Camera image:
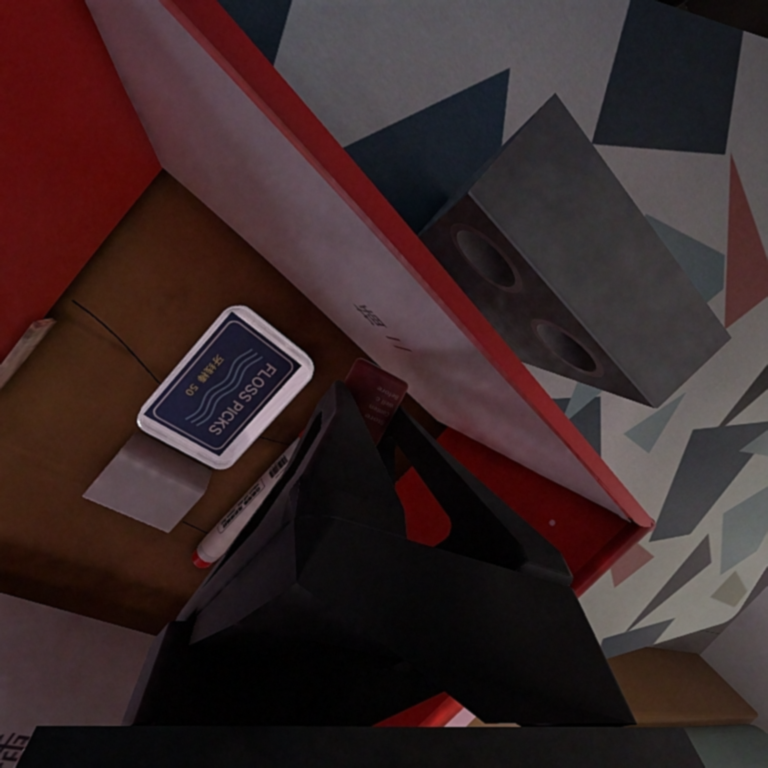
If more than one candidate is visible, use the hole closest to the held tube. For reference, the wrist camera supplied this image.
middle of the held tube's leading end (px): [384, 370]
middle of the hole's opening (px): [485, 260]
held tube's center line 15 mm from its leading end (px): [365, 404]
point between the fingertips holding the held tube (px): [359, 402]
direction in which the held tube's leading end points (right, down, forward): [0.48, -0.88, -0.05]
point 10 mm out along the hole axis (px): [465, 281]
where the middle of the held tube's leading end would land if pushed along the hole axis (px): [484, 260]
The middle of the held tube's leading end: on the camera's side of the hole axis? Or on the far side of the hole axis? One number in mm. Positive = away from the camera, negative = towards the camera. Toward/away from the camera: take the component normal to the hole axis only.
0.4
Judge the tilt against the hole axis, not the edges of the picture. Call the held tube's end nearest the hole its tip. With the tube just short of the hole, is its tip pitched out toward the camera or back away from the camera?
Back away from the camera
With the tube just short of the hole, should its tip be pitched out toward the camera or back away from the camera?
Out toward the camera
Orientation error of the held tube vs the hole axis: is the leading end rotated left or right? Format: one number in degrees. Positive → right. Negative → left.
-14
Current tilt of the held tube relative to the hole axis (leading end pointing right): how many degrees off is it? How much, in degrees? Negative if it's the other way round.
-14
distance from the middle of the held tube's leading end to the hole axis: 0.4 mm
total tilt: 14°
